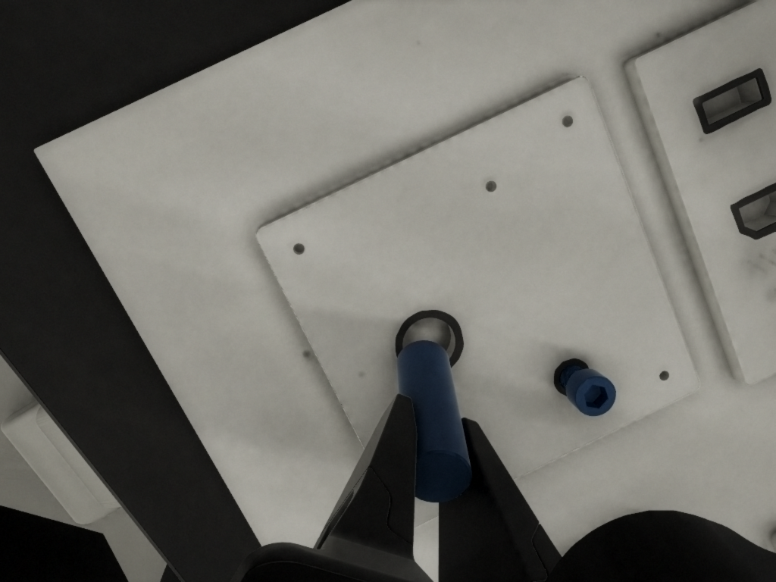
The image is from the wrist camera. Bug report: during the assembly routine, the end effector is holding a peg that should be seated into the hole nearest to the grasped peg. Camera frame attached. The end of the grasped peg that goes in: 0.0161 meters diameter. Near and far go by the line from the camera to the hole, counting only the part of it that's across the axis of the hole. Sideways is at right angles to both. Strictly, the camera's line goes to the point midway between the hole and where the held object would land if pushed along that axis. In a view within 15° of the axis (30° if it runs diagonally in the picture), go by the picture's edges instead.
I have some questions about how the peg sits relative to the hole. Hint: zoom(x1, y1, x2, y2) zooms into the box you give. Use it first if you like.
zoom(290, 280, 520, 510)
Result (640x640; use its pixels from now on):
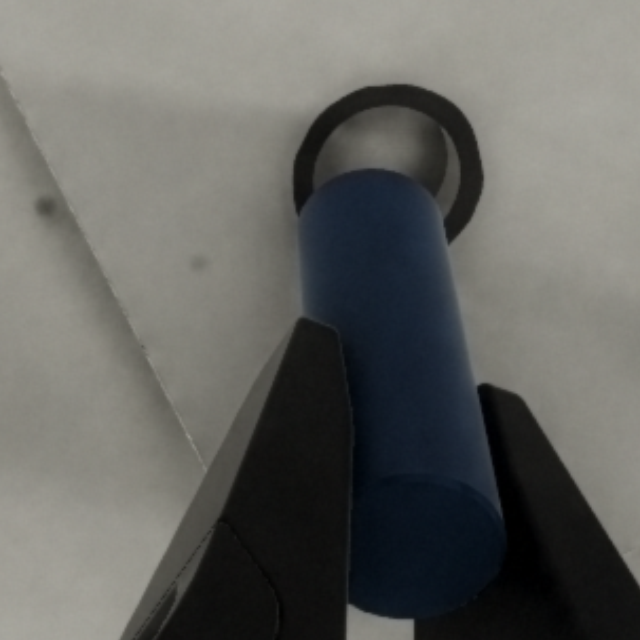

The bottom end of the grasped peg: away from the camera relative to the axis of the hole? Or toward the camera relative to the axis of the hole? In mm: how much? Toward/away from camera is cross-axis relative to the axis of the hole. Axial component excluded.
away, 1 mm

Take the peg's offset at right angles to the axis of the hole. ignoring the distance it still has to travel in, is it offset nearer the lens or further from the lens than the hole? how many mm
further from the lens, 1 mm

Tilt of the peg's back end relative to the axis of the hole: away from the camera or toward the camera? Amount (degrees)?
away, 11 deg

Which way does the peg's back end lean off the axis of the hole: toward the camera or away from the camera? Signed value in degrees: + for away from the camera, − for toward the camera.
11

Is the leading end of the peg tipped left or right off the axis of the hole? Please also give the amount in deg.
right, 12 deg

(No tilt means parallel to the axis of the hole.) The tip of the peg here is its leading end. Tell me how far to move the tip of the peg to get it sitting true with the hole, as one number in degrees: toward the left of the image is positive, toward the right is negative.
12°

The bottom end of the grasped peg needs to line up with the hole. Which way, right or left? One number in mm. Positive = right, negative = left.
5

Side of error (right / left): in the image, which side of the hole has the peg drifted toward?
Left

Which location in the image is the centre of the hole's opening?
[387, 178]

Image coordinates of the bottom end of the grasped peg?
[369, 229]

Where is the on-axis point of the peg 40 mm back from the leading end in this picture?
[402, 472]

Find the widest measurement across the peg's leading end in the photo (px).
147 px

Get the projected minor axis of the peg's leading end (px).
123 px

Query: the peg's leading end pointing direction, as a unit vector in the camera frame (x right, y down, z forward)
[-0.02, -0.44, 0.90]

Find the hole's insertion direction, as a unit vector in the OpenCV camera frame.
[-0.11, -0.18, 0.98]

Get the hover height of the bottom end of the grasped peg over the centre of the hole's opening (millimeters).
9 mm

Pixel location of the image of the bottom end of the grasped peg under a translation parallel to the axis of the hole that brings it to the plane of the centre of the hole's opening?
[357, 207]
